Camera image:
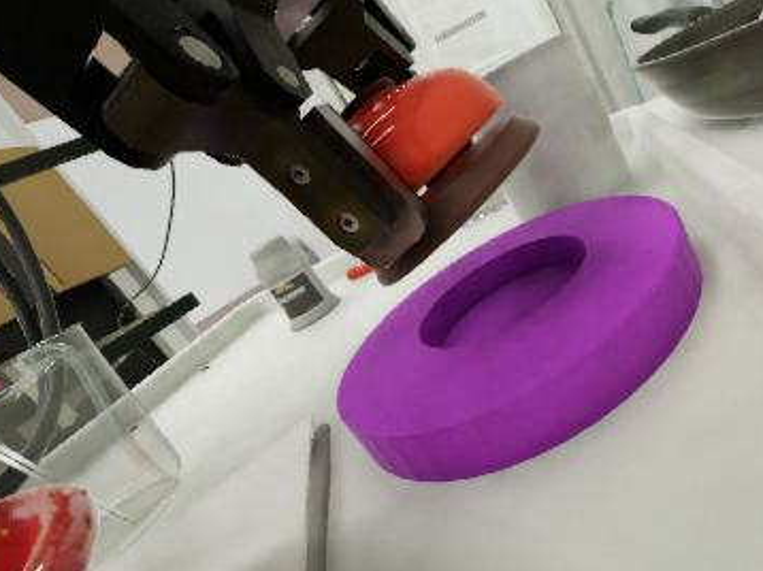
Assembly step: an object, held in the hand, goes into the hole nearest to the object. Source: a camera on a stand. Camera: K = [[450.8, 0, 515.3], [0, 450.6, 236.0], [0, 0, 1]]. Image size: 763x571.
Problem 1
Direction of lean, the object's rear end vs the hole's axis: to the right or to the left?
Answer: left
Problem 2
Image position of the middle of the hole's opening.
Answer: [500, 285]
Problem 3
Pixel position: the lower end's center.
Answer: [462, 205]
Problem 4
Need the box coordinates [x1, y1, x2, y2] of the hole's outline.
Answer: [418, 235, 585, 347]
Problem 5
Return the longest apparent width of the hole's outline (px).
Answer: 190
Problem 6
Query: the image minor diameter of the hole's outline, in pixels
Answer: 67
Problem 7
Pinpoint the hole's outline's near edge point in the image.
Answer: [520, 321]
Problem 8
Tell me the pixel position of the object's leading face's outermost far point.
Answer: [457, 196]
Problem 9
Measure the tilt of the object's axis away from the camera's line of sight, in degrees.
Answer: 83
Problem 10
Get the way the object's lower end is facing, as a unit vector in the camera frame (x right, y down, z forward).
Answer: [0.69, 0.68, 0.25]
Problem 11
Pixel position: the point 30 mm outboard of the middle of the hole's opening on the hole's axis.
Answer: [462, 220]
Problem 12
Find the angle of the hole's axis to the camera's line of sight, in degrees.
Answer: 69
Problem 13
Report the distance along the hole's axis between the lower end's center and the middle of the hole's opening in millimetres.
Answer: 38.2 mm
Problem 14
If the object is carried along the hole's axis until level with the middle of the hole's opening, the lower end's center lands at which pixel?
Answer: [517, 299]
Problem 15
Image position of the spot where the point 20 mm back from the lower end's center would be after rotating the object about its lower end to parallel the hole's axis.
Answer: [431, 151]
